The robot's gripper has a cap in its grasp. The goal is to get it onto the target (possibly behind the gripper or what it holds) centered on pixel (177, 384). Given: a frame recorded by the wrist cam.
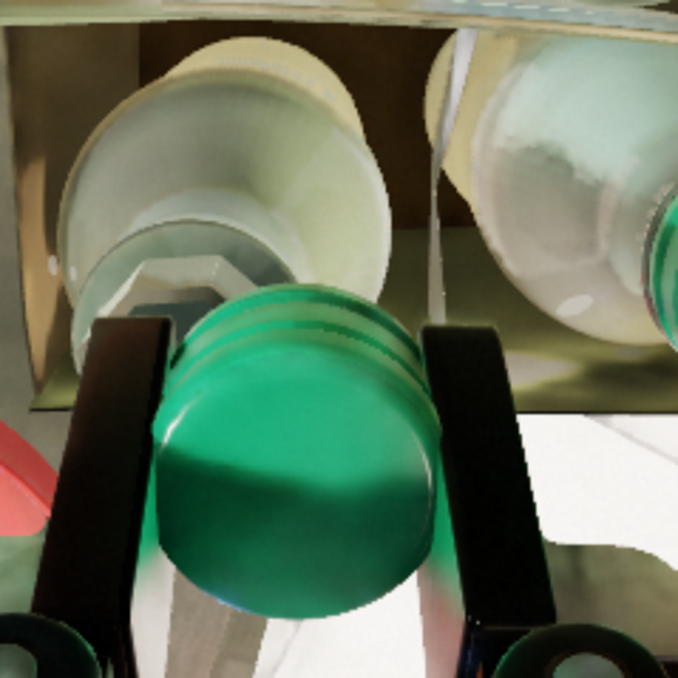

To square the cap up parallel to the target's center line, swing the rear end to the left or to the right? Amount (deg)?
0 deg
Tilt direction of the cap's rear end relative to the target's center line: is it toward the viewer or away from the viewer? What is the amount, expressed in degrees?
away, 4 deg
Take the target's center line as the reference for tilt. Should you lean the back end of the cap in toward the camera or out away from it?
toward
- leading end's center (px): (299, 413)
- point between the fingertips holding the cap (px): (296, 398)
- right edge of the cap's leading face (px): (436, 433)
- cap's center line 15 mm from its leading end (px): (296, 487)
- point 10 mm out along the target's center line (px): (167, 420)
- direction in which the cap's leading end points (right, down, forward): [0.03, -0.40, 0.91]
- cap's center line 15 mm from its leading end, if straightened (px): (298, 476)
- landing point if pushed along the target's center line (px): (299, 389)
